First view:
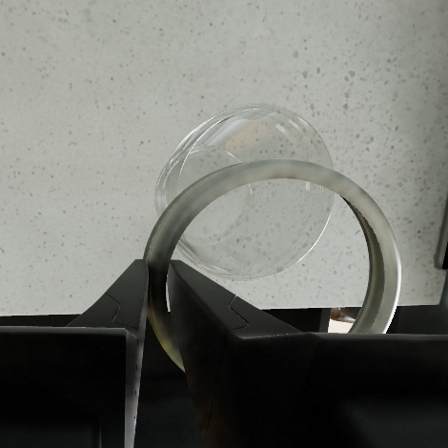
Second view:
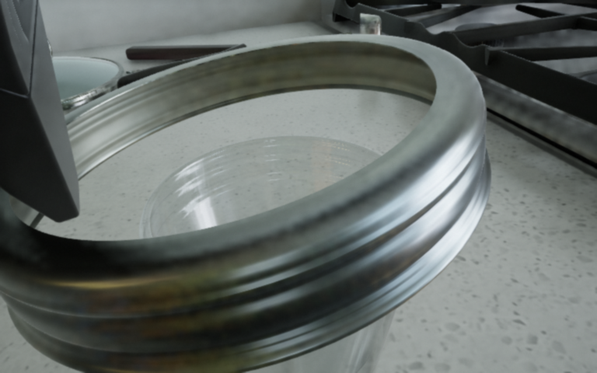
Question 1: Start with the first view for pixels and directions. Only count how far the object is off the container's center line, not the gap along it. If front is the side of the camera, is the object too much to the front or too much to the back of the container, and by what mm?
Too much to the front, 8 mm.
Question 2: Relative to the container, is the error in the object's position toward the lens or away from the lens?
Toward the lens
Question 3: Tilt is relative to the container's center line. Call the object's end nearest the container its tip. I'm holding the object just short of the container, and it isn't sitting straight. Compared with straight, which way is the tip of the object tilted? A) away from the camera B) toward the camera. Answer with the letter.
A
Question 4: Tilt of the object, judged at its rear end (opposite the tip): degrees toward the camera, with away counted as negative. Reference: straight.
9°
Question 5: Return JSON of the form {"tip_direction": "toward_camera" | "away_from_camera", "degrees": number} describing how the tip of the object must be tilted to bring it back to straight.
{"tip_direction": "toward_camera", "degrees": 9}
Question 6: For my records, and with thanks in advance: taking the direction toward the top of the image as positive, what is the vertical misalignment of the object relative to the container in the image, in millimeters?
-34 mm
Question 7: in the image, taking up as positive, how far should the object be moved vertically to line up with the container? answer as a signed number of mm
+34 mm
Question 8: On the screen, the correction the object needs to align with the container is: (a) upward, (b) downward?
(a) upward
